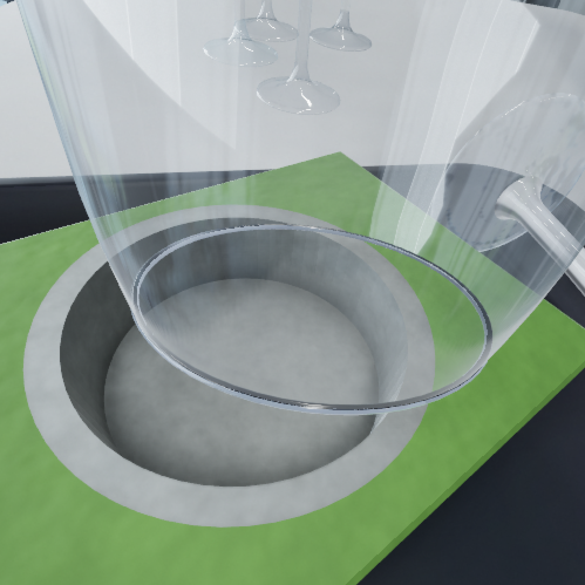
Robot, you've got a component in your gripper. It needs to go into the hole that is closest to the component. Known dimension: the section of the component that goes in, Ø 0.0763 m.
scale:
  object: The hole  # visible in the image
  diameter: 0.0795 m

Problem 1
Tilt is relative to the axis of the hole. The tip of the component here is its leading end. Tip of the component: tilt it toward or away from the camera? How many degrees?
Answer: Away, 15.6°
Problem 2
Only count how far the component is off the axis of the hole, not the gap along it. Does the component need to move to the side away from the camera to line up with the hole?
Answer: Yes
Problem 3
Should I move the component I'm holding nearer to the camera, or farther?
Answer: I should move it farther.
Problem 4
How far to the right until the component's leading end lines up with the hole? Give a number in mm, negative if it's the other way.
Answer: -15.3
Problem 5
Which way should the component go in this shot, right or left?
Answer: It should go left.
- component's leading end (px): (315, 289)
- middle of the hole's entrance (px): (245, 317)
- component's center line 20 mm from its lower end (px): (330, 184)
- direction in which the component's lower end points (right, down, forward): [-0.10, 0.74, 0.67]
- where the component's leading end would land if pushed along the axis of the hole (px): (308, 326)
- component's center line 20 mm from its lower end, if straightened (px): (331, 198)
